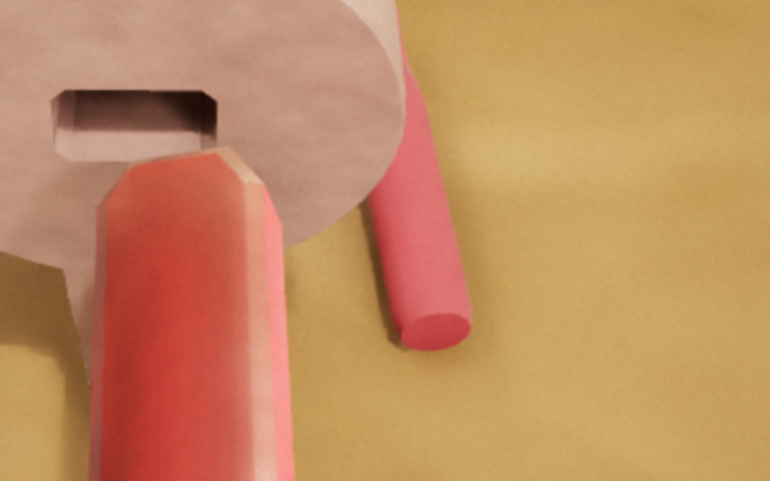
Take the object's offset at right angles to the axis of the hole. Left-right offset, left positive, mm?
-7.2 mm

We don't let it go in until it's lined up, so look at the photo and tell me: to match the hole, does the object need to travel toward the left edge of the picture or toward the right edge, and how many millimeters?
Toward the left edge, 7.2 mm

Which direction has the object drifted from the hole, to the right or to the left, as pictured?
It has drifted to the right.

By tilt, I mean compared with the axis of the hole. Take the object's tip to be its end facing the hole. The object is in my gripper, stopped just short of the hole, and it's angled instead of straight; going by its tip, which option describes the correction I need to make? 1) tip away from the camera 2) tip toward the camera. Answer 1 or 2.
1

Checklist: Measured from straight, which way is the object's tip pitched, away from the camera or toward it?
The tip is pitched 6° toward the camera.

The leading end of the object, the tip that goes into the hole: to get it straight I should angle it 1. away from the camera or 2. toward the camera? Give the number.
1

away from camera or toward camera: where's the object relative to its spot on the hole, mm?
toward camera, 5.4 mm

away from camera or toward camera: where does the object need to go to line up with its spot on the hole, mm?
away from camera, 5.4 mm

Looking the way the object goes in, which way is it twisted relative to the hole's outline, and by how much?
Counterclockwise, 15°

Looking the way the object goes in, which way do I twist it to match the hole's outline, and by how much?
Clockwise, 15°
